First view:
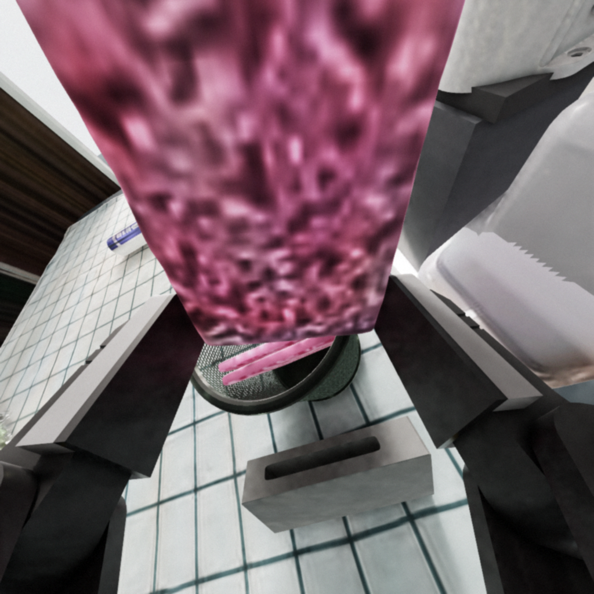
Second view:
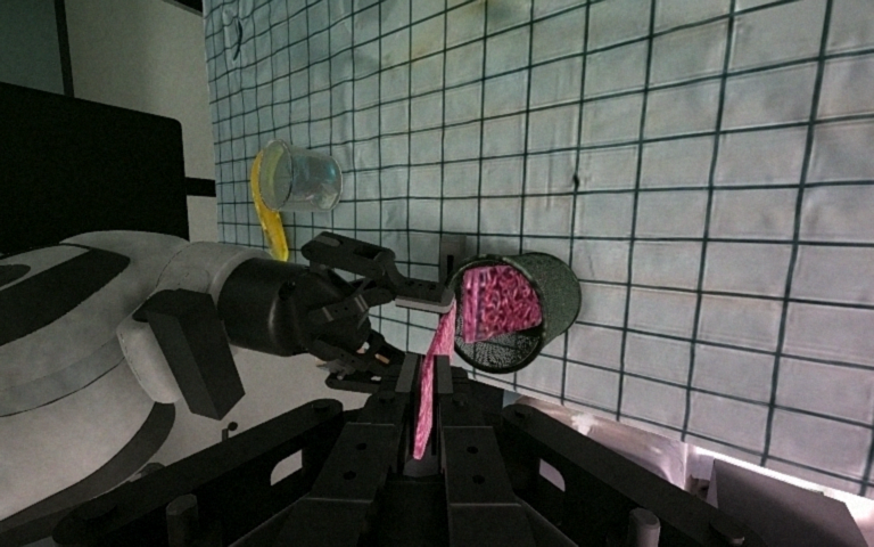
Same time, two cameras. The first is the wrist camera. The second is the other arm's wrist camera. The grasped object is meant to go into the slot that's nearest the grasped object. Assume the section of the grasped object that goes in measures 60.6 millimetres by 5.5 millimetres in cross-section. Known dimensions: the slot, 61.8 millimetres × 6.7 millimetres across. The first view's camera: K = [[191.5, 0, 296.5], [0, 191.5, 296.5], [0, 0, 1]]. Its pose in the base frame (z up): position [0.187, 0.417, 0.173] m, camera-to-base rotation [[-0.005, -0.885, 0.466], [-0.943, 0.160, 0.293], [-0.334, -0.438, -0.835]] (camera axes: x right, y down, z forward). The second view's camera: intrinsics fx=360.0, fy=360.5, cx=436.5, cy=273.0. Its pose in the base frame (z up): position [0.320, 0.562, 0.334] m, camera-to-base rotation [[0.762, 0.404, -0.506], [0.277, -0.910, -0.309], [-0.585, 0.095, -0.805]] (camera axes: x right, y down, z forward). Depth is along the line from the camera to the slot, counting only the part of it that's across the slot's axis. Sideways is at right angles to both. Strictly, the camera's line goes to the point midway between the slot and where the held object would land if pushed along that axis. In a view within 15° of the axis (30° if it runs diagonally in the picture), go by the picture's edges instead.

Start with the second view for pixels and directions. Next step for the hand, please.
Swing the grasped object's rear end 11.9° right and 14.8° closer to the camera, pivoting on its leading end. Turn it 2.7° counterclockwise, as seen from its rear end. Shift the grasped object 3 mm left and 12 mm closer to the camera. Then guide it straight in.
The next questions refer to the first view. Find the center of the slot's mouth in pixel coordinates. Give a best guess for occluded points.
(320, 458)
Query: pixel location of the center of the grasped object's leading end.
(291, 337)
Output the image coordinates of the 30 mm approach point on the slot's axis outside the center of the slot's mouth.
(301, 425)
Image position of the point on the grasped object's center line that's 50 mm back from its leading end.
(270, 173)
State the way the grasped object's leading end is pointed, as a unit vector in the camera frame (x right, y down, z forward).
[0.07, 0.80, 0.60]
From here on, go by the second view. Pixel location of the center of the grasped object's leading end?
(451, 329)
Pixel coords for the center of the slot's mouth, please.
(449, 286)
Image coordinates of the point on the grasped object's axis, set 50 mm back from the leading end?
(434, 376)
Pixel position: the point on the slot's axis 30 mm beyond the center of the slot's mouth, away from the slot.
(449, 296)
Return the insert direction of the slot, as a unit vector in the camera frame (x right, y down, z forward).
[0.05, -0.25, 0.97]
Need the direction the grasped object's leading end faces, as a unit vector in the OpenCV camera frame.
[0.25, -0.47, 0.84]
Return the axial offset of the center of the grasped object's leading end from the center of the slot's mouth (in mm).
75 mm
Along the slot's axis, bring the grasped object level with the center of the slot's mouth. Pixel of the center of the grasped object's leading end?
(452, 298)
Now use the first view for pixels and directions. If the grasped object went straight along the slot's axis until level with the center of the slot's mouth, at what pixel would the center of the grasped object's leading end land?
(340, 445)
